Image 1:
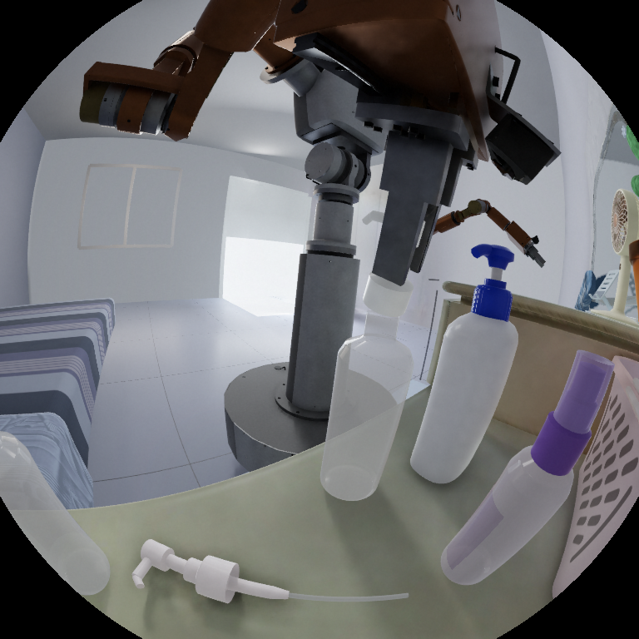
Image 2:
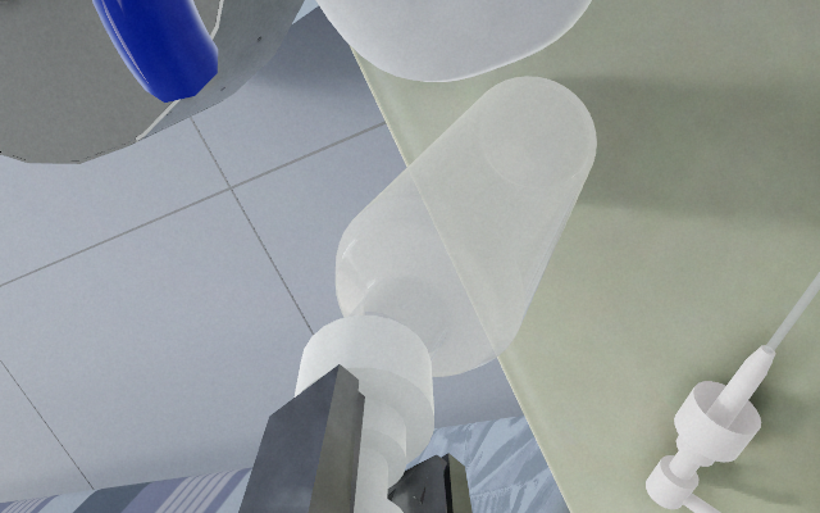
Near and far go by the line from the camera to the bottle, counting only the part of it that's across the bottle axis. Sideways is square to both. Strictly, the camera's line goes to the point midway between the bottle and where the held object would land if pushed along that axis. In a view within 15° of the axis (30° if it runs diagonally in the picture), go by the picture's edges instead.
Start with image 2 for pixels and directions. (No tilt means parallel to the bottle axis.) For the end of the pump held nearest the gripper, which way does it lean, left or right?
right
